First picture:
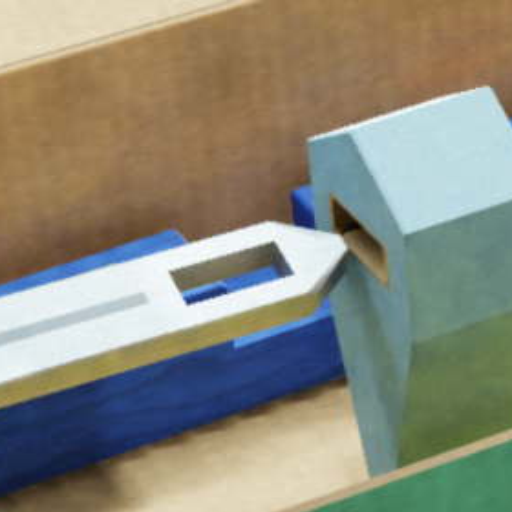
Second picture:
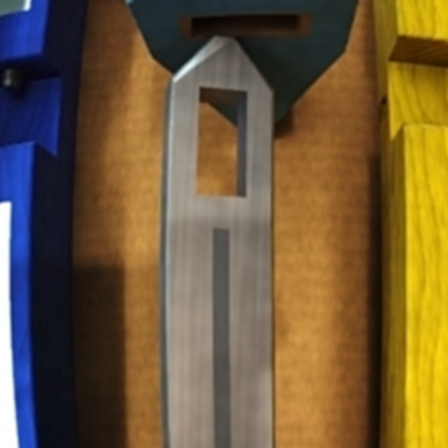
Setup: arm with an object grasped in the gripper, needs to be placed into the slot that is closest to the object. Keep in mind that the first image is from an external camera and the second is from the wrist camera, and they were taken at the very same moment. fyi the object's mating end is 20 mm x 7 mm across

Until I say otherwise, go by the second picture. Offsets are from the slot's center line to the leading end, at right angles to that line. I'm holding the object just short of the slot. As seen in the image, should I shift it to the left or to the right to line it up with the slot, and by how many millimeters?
To the right, 4.5 mm
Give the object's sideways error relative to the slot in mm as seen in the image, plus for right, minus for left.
-4.5 mm
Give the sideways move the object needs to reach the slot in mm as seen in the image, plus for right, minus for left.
+4.5 mm
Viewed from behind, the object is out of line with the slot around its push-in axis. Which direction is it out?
Clockwise
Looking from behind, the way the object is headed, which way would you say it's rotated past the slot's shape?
Clockwise.
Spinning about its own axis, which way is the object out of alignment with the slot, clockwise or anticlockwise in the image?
It's out clockwise.
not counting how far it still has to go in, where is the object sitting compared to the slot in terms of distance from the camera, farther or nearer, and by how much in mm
farther, 5.3 mm
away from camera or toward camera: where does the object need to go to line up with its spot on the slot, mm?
toward camera, 5.3 mm
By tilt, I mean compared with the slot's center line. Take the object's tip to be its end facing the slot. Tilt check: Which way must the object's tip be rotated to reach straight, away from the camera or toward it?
The tip must be rotated 2° toward the camera.
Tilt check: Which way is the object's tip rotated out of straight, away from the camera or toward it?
The tip is rotated 2° away from the camera.
